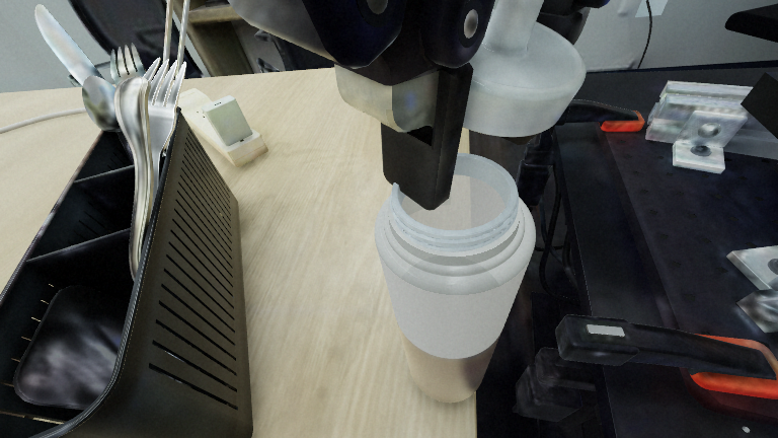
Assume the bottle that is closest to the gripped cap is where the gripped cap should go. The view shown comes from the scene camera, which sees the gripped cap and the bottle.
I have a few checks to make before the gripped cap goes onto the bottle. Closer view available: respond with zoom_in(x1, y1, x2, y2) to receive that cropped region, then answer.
zoom_in(320, 0, 690, 370)
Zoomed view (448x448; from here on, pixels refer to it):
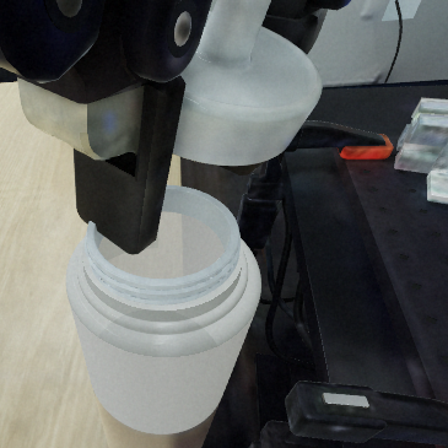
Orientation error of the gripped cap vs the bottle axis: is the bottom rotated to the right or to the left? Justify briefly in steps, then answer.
Bottom at (201, 104)
10 mm back along its center line: (221, 56)
If it were straight, that would be at (207, 53)
The difference has a component of 14.2 px to the right
At about 5.41 px/mm, that's 14.2 / 5.41 = 2.6 mm
Its upper end leans asin(2.6 / 10) = 15° that way, so its bottom points to the left
Answer: left
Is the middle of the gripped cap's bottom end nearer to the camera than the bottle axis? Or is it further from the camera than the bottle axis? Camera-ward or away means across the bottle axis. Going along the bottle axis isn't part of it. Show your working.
Bottom at (201, 104), bottle at (159, 227)
Gap along the axis ≈ 19.2 mm
Pushed straight on, it lands at (192, 179)
Its miss has a component of 48.9 px further from the camera
Scale that way ≈ 2.55 px/mm
Offset = 48.9 / 2.55 = 19.2 mm
Answer: further
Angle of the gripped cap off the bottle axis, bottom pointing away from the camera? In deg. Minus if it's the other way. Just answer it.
7
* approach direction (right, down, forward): [0.13, 0.68, 0.73]
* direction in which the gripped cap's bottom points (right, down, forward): [-0.10, 0.55, 0.83]
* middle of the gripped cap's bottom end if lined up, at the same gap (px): (162, 150)
